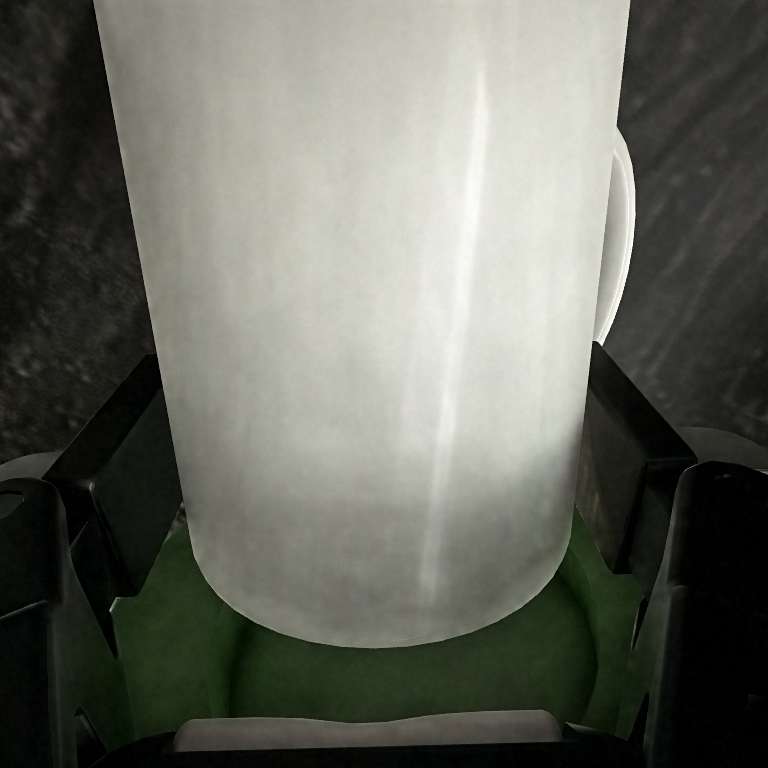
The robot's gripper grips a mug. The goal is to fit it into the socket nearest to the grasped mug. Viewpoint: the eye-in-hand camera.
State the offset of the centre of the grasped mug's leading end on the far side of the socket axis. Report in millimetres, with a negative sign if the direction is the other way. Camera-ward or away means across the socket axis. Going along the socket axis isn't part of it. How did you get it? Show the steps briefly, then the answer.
Leading end at [381, 513], socket at [395, 604]
Gap along the axis ≈ 11.7 mm
Pushed straight in, it lands at [391, 554]
Its miss has a component of 48.2 px away from the camera
Scale that way ≈ 4.13 px/mm
Offset = 48.2 / 4.13 = 11.7 mm
Answer: 11.7
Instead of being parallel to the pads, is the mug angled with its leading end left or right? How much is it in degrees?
0°
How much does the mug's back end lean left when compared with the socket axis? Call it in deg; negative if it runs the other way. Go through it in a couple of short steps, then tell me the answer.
Leading end at [381, 513]
50 mm back along its center line: [372, 252]
If it were straight, that would be at [318, 270]
The difference has a component of 59.7 px right
At about 6.4 px/mm, that's 59.7 / 6.4 = 9.3 mm
Its back end leans asin(9.3 / 50) = 11° that way, so its leading end points left
Answer: -11
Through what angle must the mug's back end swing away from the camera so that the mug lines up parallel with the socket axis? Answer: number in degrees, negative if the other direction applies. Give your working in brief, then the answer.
If it were straight, the mug would be seen about 47° from end-on
It's seen about 56° from end-on
Its back end leans 56 - 47 = 9° away from the camera, so its leading end points towards the camera
Answer: -9
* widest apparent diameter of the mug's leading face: 362 px
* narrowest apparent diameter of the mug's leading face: 217 px
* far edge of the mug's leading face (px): [356, 440]
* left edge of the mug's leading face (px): [202, 534]
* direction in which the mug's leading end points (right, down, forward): [0.03, 0.94, 0.34]
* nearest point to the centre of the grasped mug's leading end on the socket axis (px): [384, 561]
